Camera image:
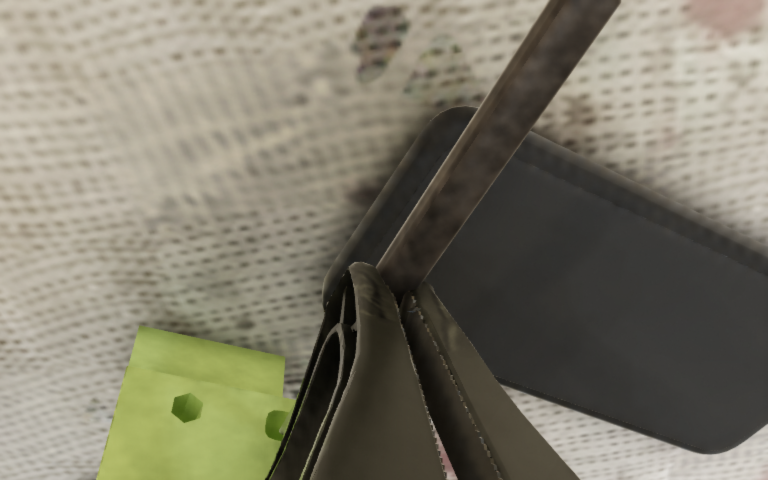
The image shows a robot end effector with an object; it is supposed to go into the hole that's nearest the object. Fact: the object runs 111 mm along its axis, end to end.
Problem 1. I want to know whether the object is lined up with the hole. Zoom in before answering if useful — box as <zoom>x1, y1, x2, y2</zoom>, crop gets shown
<zoom>230, 380, 330, 480</zoom>
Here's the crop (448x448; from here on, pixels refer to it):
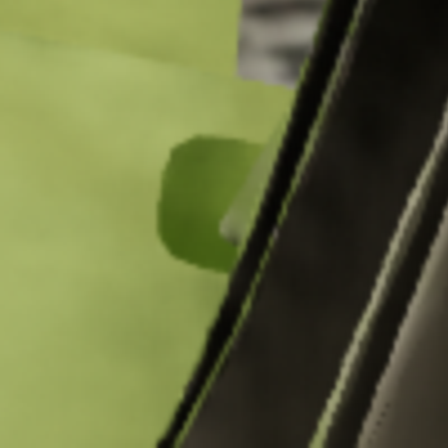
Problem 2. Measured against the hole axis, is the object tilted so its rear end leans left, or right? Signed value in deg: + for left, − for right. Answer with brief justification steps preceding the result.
Leading end at (273, 239)
10 mm back along its center line: (351, 123)
If it were straight, that would be at (332, 151)
The difference has a component of 19.1 px right
At about 21.35 px/mm, that's 19.1 / 21.35 = 0.9 mm
Its rear end leans asin(0.9 / 10) = 5° that way, so its leading end points left
Final answer: -5
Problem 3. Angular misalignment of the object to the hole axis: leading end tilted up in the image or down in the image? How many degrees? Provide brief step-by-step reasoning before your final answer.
Leading end at (273, 239)
10 mm back along its center line: (351, 123)
If it were straight, that would be at (332, 151)
The difference has a component of 32.8 px up in the image
At about 20.12 px/mm, that's 32.8 / 20.12 = 1.6 mm
Its rear end leans asin(1.6 / 10) = 9° that way, so its leading end points down in the image
Final answer: Down, 9°
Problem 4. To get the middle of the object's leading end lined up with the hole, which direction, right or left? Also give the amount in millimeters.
Left, 0.8 mm
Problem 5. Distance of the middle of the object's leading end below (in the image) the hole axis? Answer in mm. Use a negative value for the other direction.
2.9
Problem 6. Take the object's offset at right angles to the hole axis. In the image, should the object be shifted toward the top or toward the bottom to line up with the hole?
Toward the top
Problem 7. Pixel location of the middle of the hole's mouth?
(245, 208)
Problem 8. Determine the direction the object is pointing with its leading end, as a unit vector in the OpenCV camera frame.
[-0.43, 0.68, 0.60]
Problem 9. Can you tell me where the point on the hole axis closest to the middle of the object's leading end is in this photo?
(262, 180)
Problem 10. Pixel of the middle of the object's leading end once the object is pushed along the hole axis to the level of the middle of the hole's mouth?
(255, 266)
